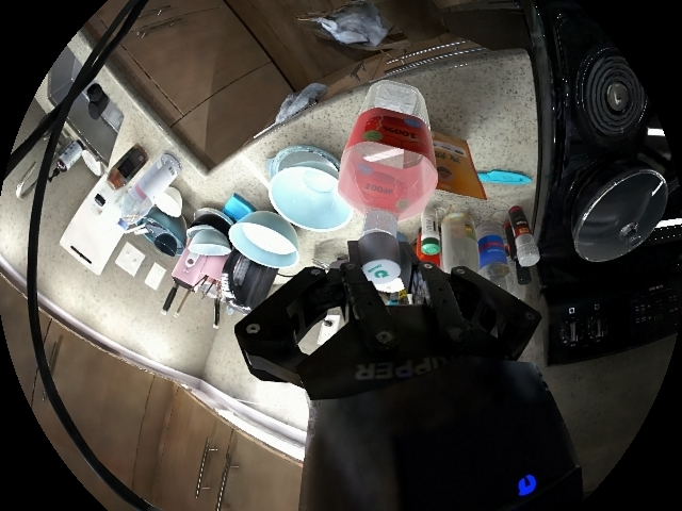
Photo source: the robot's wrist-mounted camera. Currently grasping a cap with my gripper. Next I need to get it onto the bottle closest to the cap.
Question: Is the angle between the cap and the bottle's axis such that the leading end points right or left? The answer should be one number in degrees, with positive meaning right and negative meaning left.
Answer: -12

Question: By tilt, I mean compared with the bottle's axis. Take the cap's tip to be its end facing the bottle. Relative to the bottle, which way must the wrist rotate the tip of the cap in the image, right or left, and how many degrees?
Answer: Right, 12 degrees

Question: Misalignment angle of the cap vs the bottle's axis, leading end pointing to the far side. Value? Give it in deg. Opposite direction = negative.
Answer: 8

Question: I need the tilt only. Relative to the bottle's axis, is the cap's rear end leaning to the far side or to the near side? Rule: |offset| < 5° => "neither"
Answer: near side
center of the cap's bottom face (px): [376, 247]
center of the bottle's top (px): [377, 240]
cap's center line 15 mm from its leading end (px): [378, 263]
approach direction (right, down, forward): [0.21, -0.82, 0.53]
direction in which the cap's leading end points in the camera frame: [0.00, -0.75, 0.66]
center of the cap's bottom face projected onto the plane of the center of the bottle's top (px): [377, 239]
